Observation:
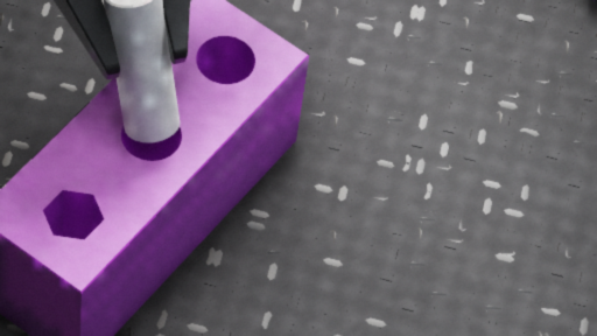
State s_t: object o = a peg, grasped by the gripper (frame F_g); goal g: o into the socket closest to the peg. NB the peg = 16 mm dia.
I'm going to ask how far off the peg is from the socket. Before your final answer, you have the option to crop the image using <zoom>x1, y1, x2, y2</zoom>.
<zoom>0, 0, 280, 280</zoom>
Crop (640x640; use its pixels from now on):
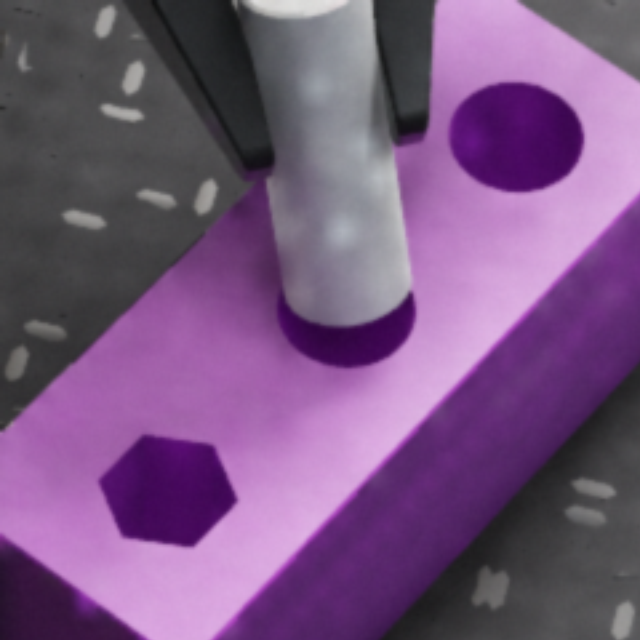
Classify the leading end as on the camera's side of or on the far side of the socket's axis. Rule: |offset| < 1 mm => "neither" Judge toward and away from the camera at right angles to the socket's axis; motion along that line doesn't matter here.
neither
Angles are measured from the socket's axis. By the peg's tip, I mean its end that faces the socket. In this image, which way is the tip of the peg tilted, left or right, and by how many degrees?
Right, 10 degrees
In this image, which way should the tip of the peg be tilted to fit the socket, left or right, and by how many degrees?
Left, 10 degrees
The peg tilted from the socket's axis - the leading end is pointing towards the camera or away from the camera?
Towards
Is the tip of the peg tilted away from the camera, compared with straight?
No
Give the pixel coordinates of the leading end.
x=348, y=288
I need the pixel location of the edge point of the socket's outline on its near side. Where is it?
x=342, y=367
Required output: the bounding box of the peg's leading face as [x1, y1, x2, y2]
[285, 247, 411, 329]
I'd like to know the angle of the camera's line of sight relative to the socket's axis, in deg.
34
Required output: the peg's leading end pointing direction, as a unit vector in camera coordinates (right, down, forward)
[0.08, 0.76, 0.65]
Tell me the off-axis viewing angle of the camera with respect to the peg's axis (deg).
51
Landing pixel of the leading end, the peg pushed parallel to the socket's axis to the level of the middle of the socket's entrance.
x=347, y=308
